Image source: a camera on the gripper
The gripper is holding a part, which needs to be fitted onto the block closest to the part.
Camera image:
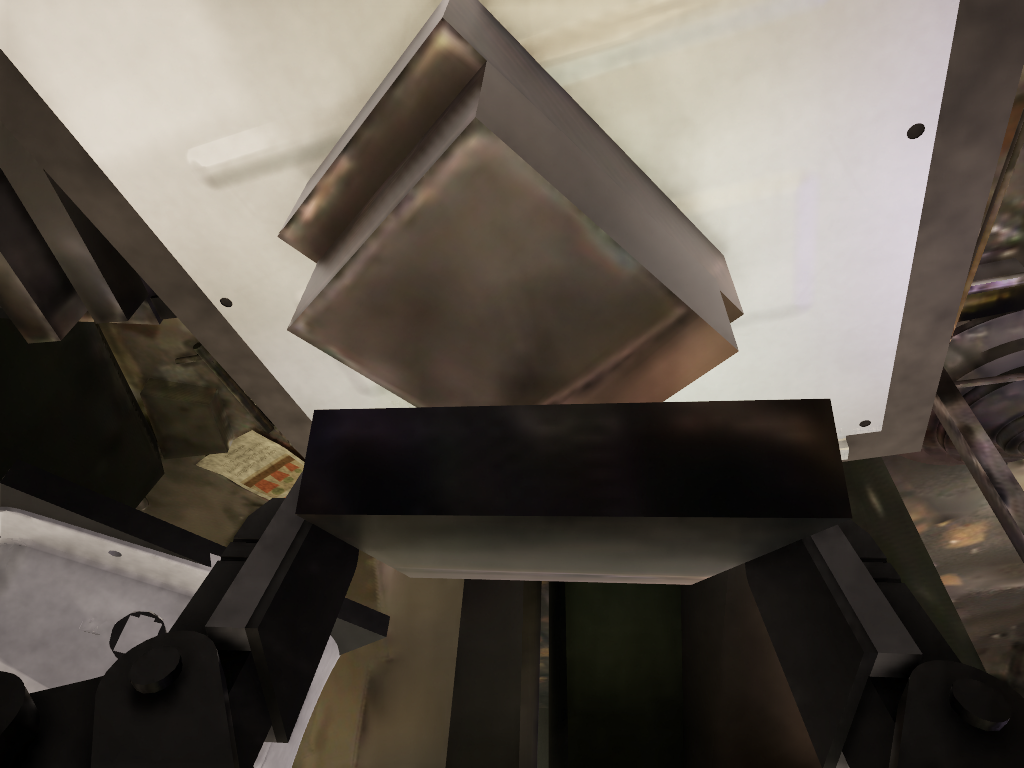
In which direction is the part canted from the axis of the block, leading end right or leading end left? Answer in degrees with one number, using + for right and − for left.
0
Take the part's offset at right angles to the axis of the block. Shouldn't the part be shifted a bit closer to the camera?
No
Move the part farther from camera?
Yes
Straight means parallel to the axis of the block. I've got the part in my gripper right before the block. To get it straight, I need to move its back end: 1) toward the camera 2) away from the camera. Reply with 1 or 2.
1
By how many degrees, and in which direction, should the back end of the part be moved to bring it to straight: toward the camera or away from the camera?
20°, toward the camera
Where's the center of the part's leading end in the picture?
[552, 478]
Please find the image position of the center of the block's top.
[518, 347]
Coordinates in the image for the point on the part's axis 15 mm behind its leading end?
[551, 554]
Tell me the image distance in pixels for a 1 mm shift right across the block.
4.0
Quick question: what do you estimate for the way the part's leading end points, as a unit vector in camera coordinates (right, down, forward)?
[0.04, -0.92, 0.40]
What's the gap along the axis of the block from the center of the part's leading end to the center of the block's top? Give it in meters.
0.041 m
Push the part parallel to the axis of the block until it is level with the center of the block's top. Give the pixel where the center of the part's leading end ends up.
[551, 341]
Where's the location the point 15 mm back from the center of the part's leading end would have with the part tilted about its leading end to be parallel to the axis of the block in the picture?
[552, 545]
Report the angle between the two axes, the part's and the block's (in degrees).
20°
